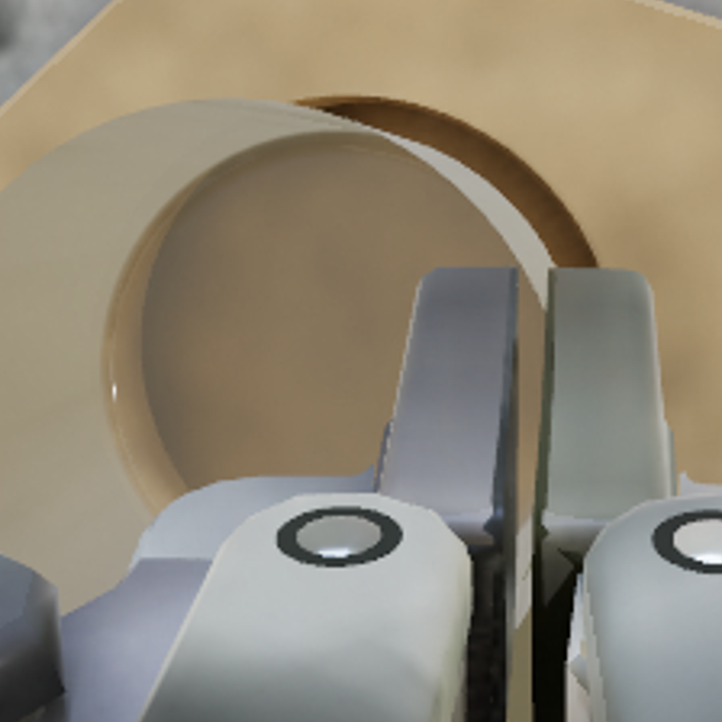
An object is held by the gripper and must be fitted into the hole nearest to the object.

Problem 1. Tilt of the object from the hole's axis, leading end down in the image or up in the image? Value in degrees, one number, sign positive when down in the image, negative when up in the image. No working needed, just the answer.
1
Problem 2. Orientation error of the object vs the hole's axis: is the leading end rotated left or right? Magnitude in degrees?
3° left
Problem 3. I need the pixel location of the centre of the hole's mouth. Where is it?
[347, 365]
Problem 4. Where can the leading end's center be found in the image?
[339, 369]
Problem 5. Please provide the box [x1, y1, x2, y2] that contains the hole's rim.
[90, 96, 616, 629]
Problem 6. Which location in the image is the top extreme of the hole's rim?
[347, 94]
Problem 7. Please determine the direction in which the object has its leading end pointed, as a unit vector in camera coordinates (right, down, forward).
[0.15, -0.05, 0.99]
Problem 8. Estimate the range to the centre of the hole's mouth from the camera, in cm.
18.0 cm
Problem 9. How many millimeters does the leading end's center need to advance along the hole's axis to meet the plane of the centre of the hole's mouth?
Unclear from nearly end-on: probably 0 to 6 mm. A look from the side would settle it.
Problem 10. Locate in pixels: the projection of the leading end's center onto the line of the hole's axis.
[339, 369]
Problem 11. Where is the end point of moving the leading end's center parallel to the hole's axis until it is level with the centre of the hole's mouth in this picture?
[347, 365]
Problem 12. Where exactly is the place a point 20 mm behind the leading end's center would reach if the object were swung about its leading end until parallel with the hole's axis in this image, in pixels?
[289, 395]
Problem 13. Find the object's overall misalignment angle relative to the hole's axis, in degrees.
3
